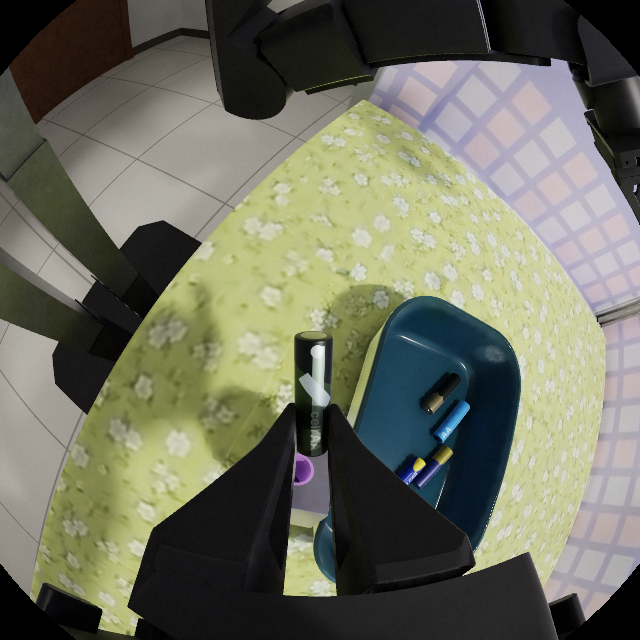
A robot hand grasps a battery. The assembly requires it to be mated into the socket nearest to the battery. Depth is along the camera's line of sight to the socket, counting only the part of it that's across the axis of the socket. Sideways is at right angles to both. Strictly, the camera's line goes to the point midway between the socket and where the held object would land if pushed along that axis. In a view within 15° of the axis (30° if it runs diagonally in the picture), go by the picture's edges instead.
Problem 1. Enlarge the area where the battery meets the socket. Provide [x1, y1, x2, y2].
[200, 310, 430, 540]
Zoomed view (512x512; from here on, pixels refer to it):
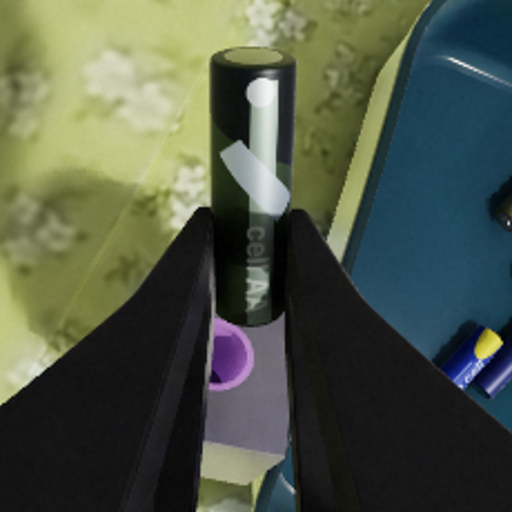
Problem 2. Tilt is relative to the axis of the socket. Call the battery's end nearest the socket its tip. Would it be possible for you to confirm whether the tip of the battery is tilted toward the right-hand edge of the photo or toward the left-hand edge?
It is tilted toward the right-hand edge.
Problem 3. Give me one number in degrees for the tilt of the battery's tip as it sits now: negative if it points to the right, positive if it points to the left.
-21°
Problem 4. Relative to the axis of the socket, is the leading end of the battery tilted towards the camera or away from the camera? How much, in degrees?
Towards, 18°
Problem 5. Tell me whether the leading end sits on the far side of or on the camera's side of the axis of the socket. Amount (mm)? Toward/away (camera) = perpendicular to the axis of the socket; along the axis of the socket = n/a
Camera's side, 5.2 mm
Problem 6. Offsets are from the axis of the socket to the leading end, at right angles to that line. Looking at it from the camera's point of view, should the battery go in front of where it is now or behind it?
behind
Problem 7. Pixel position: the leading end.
(249, 311)
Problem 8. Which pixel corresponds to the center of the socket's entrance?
(214, 353)
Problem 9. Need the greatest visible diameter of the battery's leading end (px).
67 px
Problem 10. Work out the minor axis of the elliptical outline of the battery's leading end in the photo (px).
40 px
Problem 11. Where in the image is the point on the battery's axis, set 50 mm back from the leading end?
(253, 58)
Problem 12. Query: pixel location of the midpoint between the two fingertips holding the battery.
(251, 232)
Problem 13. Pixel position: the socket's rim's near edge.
(199, 379)
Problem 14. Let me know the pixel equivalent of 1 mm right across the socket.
4.1
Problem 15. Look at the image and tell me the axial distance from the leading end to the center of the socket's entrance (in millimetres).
36.1 mm
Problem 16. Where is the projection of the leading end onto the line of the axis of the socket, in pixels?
(250, 286)
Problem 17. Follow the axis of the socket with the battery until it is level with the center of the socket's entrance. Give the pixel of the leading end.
(212, 374)
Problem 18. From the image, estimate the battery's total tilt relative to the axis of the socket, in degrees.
28°
